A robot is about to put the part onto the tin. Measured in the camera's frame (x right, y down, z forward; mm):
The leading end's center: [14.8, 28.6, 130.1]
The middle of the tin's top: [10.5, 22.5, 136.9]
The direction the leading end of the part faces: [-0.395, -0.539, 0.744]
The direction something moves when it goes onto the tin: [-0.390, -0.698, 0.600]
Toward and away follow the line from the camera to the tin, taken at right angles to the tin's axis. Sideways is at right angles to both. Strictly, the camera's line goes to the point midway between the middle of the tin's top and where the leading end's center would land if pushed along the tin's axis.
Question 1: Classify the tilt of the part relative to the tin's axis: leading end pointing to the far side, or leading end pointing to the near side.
Far side

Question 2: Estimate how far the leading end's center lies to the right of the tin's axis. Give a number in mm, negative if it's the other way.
1

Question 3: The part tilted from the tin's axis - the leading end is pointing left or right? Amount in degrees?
5 degrees left
